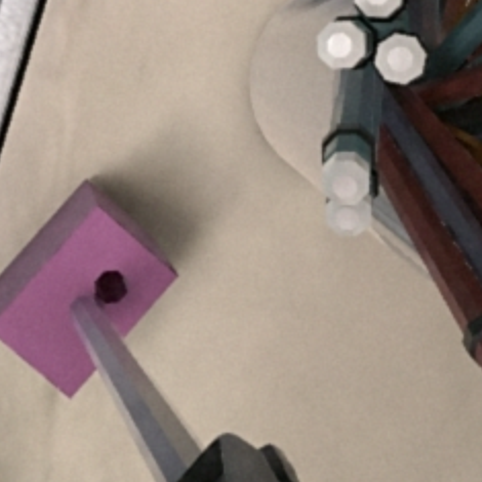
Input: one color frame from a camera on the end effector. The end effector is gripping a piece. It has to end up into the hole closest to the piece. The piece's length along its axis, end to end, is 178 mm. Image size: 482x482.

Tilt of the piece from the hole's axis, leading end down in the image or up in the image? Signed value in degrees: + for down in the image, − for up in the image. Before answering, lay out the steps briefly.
Leading end at x=83, y=309
50 mm back along its center line: x=107, y=347
If it were straight, that would be at x=96, y=369
The difference has a component of 21.8 px up in the image
At about 5.25 px/mm, that's 21.8 / 5.25 = 4.2 mm
Its rear end leans asin(4.2 / 50) = 5° that way, so its leading end points down in the image
Final answer: 5

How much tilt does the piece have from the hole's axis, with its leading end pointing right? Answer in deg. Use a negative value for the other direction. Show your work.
Leading end at x=83, y=309
50 mm back along its center line: x=107, y=347
If it were straight, that would be at x=96, y=369
The difference has a component of 11.3 px right
At about 5.31 px/mm, that's 11.3 / 5.31 = 2.1 mm
Its rear end leans asin(2.1 / 50) = 2° that way, so its leading end points left
Final answer: -2

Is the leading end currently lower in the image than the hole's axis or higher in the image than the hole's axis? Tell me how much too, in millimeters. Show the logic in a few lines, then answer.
Leading end at x=83, y=309, hole at x=111, y=286
Gap along the axis ≈ 3.0 mm
Pushed straight in, it lands at x=83, y=307
Its miss has a component of 19.2 px down in the image
Scale that way ≈ 4.22 px/mm
Offset = 19.2 / 4.22 = 4.5 mm
Final answer: 4.5 mm lower
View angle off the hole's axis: 12 deg
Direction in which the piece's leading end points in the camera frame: [-0.19, 0.05, 0.98]
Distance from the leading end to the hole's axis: 8.0 mm
